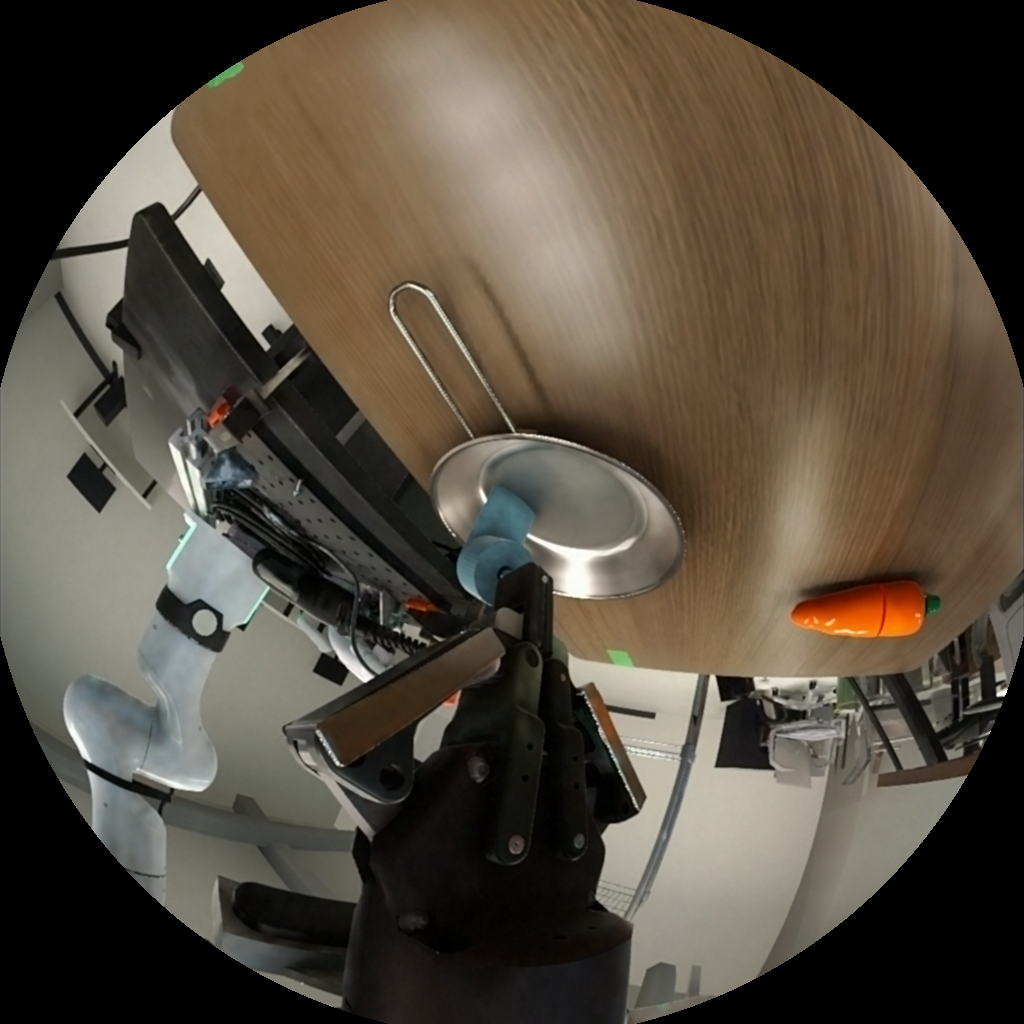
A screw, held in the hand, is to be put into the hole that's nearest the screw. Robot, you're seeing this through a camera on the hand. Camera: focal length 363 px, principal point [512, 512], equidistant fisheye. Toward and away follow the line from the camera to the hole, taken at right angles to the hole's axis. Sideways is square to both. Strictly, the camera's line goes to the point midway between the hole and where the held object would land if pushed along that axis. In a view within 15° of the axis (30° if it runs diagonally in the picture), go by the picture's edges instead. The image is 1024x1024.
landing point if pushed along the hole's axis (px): [501, 574]
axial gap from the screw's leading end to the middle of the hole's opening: 3.9 mm
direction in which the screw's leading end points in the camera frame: [-0.56, 0.10, 0.83]

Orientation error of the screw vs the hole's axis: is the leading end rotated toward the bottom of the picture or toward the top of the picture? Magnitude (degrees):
down, 10°

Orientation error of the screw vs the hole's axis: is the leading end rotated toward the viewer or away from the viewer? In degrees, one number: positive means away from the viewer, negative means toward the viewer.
-4

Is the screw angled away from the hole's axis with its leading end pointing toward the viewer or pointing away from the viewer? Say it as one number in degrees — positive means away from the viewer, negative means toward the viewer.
-4
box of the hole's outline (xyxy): [497, 565, 514, 583]
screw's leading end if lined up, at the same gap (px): [509, 576]

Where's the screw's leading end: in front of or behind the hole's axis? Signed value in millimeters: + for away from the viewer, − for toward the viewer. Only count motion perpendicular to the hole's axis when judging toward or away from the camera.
-1.9

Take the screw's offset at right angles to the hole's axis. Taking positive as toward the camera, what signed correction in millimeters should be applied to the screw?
-1.9 mm
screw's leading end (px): [505, 576]
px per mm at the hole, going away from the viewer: 1.9
